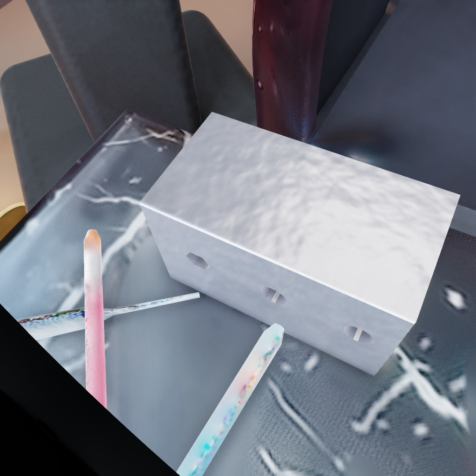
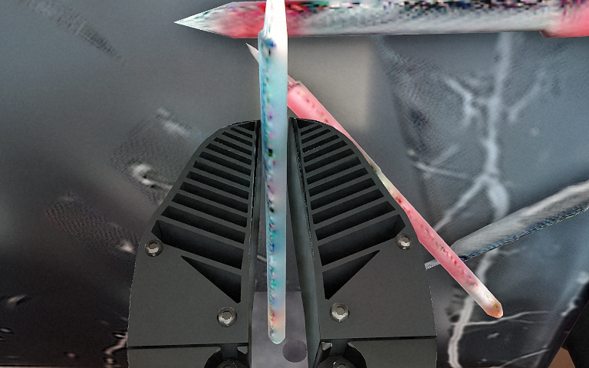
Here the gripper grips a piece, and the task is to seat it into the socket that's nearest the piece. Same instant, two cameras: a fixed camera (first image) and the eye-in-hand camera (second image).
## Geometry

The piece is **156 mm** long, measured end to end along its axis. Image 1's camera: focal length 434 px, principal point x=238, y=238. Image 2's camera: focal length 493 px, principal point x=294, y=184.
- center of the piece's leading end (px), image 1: x=279, y=326
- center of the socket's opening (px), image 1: x=273, y=295
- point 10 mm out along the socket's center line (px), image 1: x=260, y=319
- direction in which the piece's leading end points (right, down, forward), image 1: [0.53, -0.71, 0.46]
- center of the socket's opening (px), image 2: x=295, y=350
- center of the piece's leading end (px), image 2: x=277, y=339
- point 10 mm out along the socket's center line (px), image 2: x=294, y=338
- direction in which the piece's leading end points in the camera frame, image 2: [-0.02, 0.72, 0.69]
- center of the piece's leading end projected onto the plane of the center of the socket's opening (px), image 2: x=278, y=351
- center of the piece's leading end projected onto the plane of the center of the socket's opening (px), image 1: x=291, y=303

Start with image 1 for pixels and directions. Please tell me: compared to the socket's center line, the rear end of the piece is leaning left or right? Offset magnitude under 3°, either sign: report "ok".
left

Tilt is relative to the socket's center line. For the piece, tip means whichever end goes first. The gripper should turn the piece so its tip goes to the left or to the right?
So the tip goes to the left.

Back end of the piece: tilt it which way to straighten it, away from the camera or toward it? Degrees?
Away from the camera, 2°

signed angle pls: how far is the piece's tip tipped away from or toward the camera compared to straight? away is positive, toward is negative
+2°

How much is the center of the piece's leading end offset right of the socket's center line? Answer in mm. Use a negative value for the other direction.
7

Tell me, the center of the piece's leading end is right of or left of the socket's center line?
right

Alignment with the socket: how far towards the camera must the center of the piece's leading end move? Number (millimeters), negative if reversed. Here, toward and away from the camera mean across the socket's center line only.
-2

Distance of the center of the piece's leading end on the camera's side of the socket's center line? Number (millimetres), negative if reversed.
2

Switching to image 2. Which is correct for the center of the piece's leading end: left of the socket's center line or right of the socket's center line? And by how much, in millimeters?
7 mm left

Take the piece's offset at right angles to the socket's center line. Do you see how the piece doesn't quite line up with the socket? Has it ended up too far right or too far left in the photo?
It's ended up too far left.
